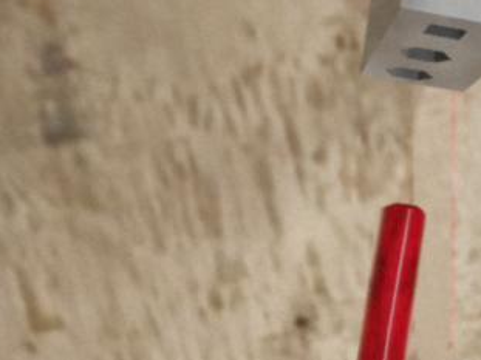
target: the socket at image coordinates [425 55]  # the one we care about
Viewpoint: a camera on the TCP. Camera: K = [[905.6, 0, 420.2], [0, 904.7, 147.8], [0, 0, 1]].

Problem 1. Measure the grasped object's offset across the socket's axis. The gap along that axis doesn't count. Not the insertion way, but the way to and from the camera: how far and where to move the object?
9.5 mm farther from the camera
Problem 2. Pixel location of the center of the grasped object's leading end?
(403, 206)
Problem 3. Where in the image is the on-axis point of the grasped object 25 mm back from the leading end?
(385, 331)
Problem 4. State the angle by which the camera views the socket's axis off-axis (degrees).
75.6 degrees
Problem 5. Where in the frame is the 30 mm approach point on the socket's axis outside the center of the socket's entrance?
(406, 190)
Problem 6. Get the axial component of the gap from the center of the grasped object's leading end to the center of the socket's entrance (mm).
34.2 mm
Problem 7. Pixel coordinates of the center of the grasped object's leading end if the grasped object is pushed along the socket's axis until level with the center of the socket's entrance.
(426, 43)
